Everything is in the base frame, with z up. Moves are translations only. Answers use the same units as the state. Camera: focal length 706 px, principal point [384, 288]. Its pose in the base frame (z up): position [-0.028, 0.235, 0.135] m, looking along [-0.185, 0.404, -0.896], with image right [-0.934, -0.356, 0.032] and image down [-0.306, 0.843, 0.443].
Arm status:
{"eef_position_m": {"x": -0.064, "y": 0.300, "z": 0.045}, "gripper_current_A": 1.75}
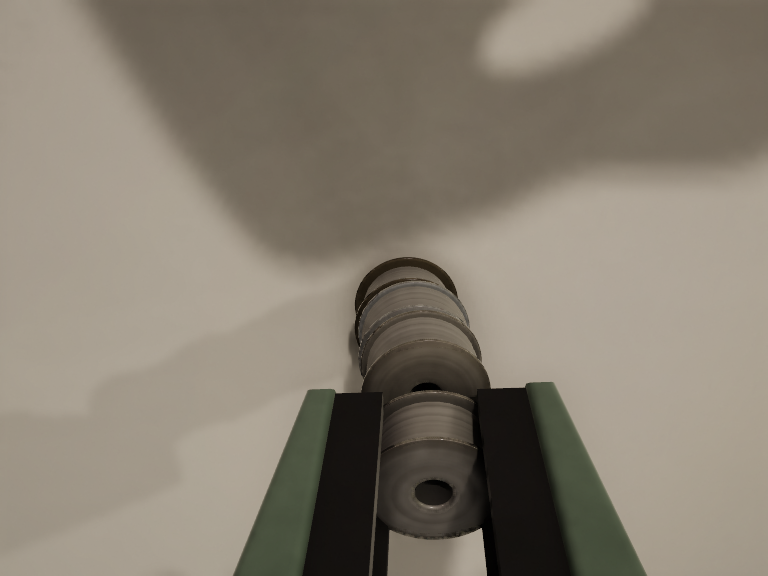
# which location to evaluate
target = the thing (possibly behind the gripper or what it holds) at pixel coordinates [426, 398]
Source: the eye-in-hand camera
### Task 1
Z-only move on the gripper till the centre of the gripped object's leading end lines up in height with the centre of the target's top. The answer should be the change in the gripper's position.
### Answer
{"x": 0.000, "y": 0.000, "z": -0.006}
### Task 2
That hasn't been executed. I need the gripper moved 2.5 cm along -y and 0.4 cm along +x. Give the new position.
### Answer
{"x": -0.060, "y": 0.275, "z": 0.045}
